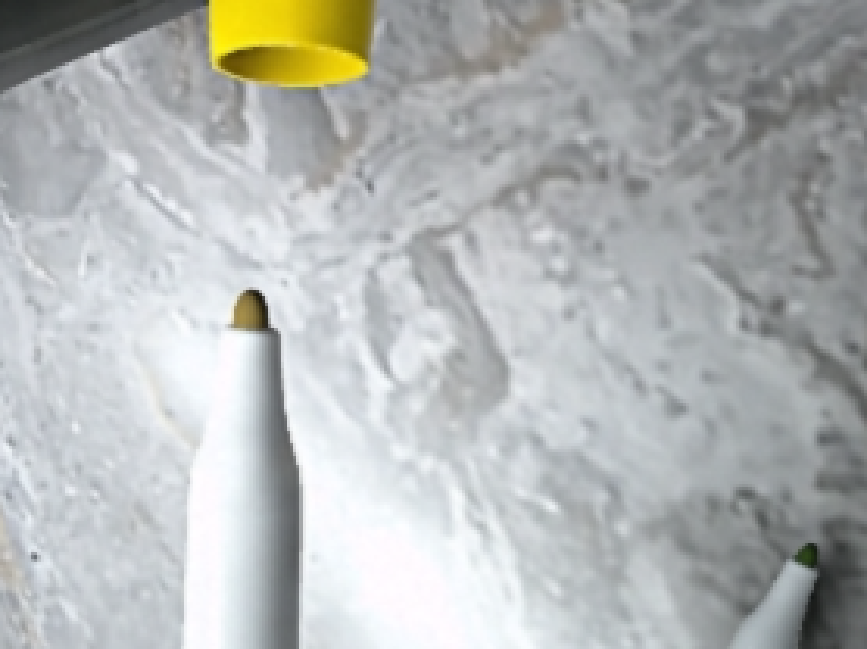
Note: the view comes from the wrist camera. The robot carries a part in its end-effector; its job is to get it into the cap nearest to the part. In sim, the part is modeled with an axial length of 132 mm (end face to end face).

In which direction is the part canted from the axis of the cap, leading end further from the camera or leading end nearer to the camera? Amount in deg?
9 deg nearer
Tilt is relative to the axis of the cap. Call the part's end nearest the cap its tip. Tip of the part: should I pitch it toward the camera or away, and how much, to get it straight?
Away, 9°
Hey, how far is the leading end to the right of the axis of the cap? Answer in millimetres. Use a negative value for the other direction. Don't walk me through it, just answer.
-2
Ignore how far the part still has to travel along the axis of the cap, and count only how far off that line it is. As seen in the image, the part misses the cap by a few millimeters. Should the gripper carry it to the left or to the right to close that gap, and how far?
To the right, 2 mm
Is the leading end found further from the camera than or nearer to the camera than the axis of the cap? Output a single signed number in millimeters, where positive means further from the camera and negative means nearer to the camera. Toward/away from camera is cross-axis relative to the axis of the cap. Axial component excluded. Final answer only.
3
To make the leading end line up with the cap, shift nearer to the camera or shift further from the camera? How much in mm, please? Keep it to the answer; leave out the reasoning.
3 mm nearer
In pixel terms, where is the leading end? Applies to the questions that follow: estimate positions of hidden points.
(252, 288)
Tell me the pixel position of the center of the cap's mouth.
(290, 66)
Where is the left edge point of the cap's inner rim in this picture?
(220, 63)
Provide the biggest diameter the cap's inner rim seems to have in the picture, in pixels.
140
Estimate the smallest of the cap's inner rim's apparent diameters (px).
38
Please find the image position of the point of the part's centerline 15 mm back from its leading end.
(245, 501)
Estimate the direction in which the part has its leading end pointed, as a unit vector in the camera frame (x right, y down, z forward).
[0.04, -1.00, -0.06]
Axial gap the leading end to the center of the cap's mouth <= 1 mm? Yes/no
No
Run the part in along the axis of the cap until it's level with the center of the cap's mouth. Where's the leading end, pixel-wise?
(261, 77)
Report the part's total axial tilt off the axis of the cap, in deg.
9
